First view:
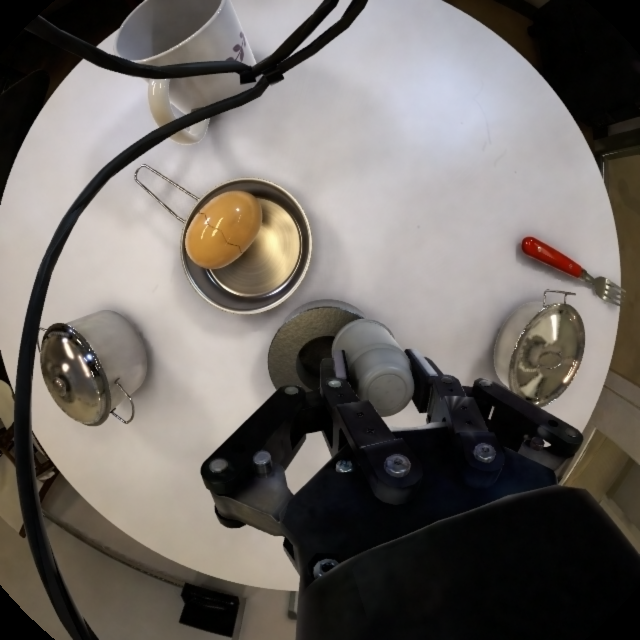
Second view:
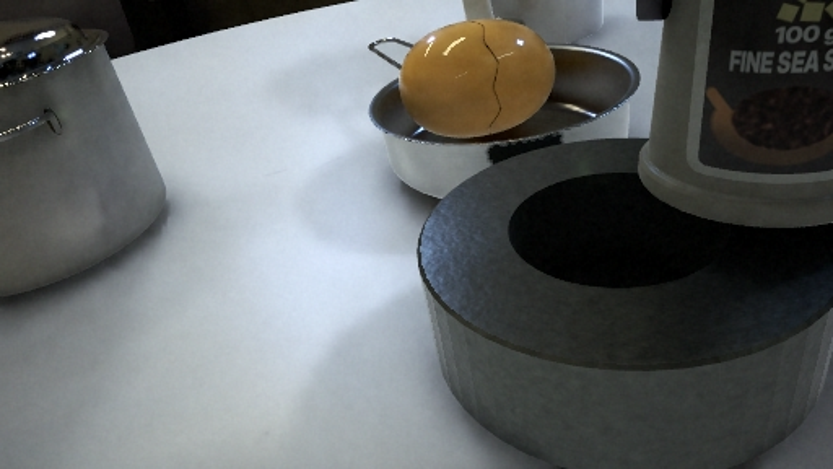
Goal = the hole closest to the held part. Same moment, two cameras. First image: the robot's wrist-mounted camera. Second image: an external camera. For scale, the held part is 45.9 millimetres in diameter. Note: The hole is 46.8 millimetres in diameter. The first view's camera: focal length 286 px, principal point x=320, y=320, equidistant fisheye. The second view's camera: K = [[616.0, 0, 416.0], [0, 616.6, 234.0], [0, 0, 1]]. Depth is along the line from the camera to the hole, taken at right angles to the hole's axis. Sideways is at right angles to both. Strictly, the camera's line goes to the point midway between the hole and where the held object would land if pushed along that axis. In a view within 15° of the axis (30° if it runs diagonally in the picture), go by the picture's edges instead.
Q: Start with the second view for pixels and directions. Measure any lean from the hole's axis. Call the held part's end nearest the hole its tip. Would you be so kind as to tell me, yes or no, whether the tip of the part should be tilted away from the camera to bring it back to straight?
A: Yes

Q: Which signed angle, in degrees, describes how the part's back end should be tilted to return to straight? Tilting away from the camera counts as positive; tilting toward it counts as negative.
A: -3.6°

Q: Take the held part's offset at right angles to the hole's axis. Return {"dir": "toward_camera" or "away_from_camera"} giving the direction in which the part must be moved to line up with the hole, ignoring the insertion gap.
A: {"dir": "toward_camera"}

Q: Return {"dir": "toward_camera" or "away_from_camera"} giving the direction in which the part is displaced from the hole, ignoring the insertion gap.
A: {"dir": "away_from_camera"}

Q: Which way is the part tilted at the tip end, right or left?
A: Left

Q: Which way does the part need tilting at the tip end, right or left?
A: Right

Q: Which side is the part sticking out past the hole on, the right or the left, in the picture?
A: right

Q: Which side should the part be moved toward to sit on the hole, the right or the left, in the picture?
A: left

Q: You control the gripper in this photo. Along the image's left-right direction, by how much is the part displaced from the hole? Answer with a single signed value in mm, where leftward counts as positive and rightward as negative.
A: -27 mm
